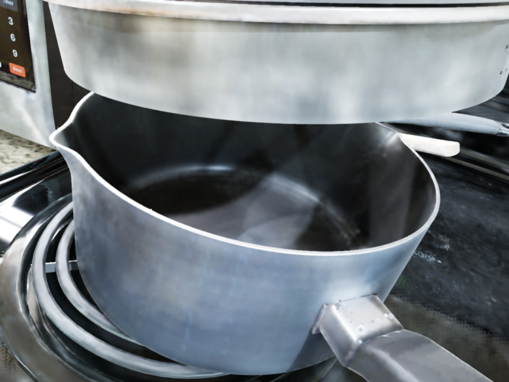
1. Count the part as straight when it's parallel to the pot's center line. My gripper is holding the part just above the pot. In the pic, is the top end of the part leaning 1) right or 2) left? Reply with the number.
2
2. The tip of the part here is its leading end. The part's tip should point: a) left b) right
a
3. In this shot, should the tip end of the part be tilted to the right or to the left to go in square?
It should be tilted to the left.
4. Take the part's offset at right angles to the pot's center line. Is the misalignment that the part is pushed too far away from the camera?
No
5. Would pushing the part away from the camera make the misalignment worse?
No
